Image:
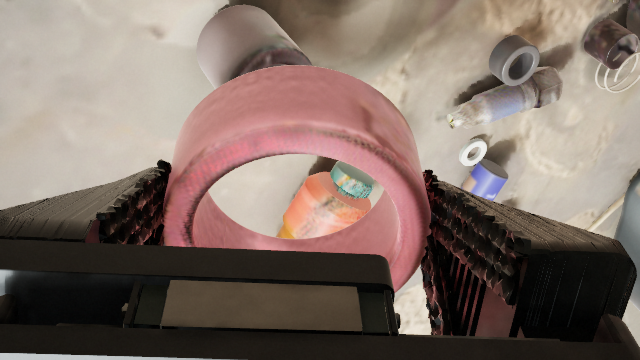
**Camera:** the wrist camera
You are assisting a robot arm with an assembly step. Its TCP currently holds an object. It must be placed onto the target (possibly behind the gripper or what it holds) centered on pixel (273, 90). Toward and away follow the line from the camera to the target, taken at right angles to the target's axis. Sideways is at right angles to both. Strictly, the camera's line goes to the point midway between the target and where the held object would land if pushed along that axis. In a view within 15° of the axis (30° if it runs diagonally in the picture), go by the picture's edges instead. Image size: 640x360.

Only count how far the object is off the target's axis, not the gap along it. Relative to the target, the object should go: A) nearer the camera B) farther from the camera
A
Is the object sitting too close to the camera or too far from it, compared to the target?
Too far
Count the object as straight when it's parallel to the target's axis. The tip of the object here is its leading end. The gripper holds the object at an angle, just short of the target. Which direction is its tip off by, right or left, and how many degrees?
Right, 20.7 degrees
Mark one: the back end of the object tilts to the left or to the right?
left
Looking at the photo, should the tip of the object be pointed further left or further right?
It should be pointed further left.
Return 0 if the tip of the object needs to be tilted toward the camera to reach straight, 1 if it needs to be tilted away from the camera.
0
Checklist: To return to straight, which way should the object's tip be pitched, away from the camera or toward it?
The tip should be pitched 14.0° toward the camera.
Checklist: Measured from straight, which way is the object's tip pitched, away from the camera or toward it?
The tip is pitched 14.0° away from the camera.
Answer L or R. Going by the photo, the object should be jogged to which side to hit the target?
R
